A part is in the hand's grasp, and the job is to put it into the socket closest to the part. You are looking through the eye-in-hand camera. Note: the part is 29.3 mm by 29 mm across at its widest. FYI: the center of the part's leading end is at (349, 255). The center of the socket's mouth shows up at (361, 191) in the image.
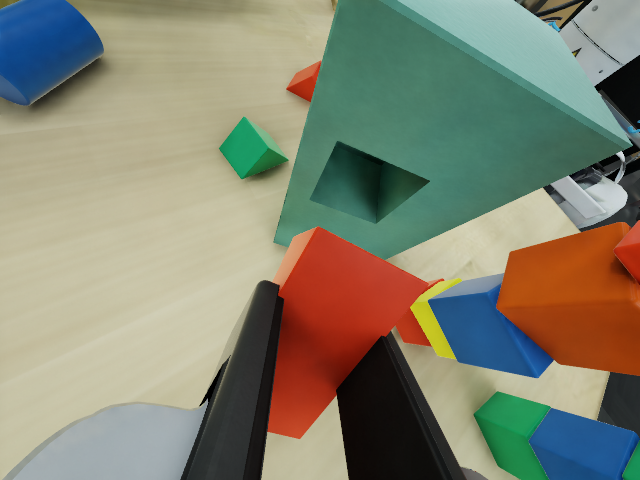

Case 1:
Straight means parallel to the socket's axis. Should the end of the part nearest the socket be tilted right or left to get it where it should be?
left
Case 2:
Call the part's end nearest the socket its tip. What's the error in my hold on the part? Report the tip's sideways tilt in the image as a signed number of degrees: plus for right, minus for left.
14°
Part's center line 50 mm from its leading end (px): (269, 446)
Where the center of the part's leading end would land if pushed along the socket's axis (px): (360, 183)
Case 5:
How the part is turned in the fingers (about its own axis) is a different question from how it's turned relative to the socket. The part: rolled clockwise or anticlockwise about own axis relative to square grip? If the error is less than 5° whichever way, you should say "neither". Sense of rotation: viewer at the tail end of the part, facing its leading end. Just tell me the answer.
neither
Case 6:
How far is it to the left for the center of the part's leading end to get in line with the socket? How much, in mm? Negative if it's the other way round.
-0.7
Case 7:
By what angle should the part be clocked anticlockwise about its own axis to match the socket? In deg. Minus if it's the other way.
5
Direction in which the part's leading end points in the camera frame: [0.40, -0.90, 0.17]
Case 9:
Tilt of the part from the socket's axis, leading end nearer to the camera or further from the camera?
Nearer
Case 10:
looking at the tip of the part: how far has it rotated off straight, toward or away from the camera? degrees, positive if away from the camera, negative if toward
-13°
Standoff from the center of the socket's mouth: 26.0 mm
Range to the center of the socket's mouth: 7.4 cm
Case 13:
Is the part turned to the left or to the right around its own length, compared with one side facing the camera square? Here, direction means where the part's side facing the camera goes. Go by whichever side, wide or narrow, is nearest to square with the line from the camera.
Right
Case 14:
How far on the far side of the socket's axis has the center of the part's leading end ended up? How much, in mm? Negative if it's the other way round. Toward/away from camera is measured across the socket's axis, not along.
-3.9
